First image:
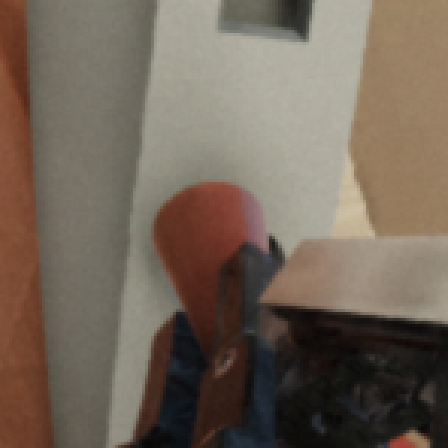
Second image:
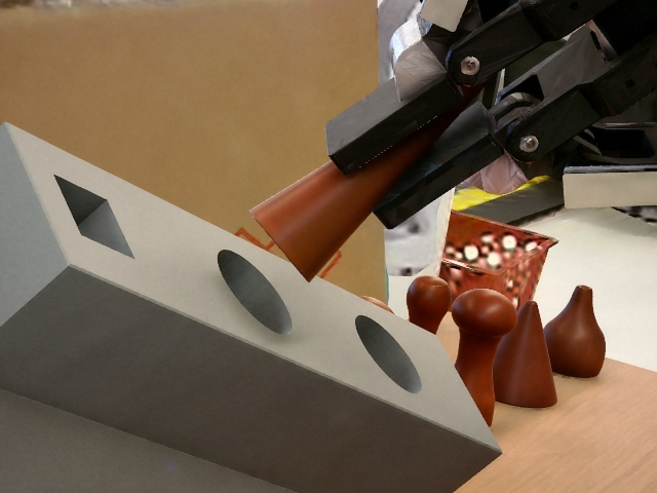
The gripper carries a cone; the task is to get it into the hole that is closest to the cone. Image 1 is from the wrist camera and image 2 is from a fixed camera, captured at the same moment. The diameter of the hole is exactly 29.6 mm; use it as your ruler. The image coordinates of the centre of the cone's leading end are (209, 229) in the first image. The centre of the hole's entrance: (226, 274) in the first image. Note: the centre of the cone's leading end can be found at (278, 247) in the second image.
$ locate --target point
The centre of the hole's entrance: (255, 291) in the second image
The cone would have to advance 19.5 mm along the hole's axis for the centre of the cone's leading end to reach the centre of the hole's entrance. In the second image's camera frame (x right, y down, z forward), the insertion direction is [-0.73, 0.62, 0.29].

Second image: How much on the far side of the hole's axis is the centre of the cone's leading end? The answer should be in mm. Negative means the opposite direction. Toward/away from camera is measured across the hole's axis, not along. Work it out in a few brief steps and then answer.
The second image: leading end at (278, 247), hole at (255, 291)
The first image: leading end at (209, 229), hole at (226, 274)
Let g be the gap along the axis, d the offset away from the second image's camera, and s the offset downward in the second image
s ≈ -5.0 mm
In the second image it looks 12.3 mm out along the axis: 0.94 g + 0.33 d = 12.3
In the first image it looks -10.0 mm out along the axis: 0.38 g + 0.85 d + 0.36 s = -10.0
Solving: g = 19.5 mm, d = -18.4 mm
Answer: -18.4
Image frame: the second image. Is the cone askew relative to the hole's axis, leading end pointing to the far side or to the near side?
near side
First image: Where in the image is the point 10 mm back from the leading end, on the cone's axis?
(217, 257)
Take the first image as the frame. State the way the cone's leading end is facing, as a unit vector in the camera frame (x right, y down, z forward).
[-0.15, -0.47, 0.87]
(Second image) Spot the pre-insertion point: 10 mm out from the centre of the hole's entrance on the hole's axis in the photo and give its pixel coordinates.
(281, 269)
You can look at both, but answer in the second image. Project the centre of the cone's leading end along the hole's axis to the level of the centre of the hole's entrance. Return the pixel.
(225, 292)
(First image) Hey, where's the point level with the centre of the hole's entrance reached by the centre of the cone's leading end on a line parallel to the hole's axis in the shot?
(208, 202)
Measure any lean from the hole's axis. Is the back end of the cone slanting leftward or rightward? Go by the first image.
It slants rightward.
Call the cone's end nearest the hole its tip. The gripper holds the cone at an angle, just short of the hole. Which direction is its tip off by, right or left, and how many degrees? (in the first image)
Left, 7 degrees
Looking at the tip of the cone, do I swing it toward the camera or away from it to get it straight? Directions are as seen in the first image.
Away
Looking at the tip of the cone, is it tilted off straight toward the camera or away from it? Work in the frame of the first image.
Toward
